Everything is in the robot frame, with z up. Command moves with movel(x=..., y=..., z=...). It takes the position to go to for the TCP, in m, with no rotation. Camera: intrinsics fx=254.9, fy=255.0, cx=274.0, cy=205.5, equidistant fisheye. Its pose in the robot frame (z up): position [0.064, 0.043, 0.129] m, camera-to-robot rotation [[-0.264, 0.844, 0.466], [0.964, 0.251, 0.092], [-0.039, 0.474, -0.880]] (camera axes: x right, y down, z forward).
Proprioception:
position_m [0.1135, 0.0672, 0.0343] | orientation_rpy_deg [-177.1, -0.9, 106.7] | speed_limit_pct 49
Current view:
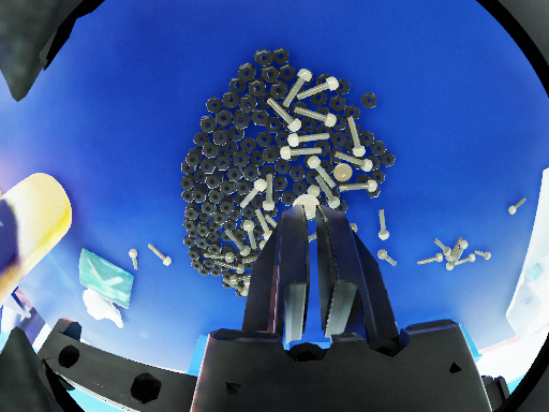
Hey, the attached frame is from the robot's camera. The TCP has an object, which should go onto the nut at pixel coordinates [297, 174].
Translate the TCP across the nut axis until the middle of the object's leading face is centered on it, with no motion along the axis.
movel(x=0.1098, y=0.0632, z=0.0343)

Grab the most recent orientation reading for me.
[-177.1, -0.9, 106.7]

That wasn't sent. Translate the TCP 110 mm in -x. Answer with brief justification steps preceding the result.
Now at [0.1135, 0.0672, 0.0343]
Move by [-0.1100, 0.0000, 0.0000]
x: 0.1135 - 0.1100 = 0.0035
y: 0.0672 + 0.0000 = 0.0672
z: 0.0343 + 0.0000 = 0.0343
Answer: movel(x=0.0035, y=0.0672, z=0.0343)
